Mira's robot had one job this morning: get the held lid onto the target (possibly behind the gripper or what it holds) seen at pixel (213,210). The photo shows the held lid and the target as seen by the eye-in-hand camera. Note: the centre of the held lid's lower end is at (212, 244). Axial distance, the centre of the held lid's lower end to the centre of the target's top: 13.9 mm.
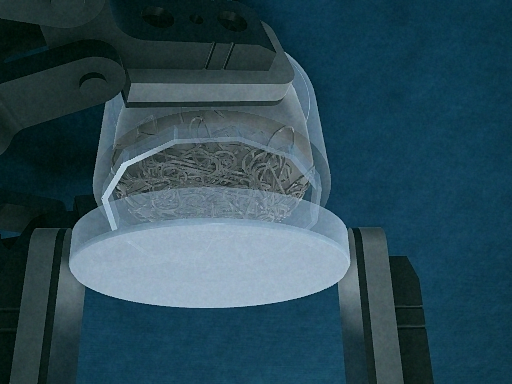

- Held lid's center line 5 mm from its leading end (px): (212, 266)
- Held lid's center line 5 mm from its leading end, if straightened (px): (212, 263)
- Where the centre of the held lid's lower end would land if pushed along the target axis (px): (211, 195)
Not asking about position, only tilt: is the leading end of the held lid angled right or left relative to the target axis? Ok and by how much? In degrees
1° right
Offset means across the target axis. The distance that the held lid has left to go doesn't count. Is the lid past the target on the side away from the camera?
No
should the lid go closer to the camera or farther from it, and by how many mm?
farther from the camera, 6.2 mm
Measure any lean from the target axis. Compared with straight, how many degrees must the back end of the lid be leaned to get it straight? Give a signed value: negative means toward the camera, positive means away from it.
-13°
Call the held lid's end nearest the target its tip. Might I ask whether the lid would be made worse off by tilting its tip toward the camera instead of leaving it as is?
Yes
